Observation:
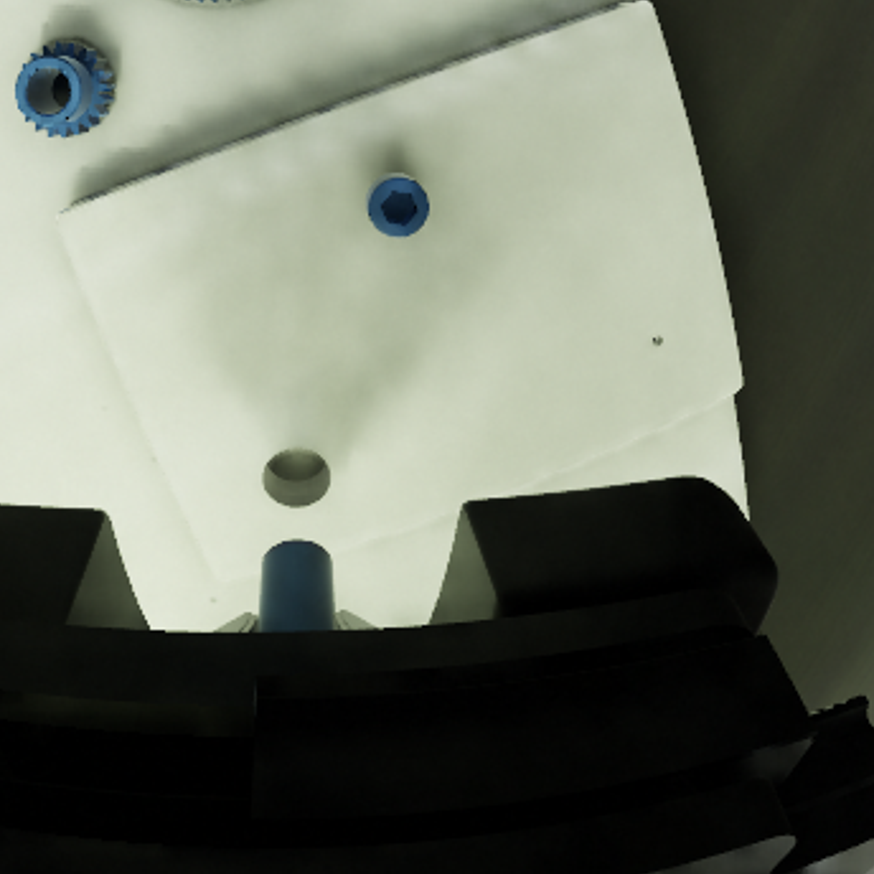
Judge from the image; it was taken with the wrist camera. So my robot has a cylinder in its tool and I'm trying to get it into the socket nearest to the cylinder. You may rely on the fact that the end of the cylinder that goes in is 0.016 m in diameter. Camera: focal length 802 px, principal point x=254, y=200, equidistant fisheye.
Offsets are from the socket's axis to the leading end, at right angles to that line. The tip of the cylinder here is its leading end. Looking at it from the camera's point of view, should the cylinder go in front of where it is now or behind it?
front
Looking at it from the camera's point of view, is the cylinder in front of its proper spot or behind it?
behind
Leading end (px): x=297, y=564
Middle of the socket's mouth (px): x=296, y=478
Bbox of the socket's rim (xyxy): [262, 448, 330, 507]
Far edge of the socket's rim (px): x=297, y=507
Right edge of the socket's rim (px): x=331, y=477
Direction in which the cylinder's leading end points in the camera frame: [0.05, -0.26, 0.96]
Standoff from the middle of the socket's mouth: 24.3 mm
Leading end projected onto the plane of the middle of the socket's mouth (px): x=296, y=510
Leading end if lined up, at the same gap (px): x=297, y=530
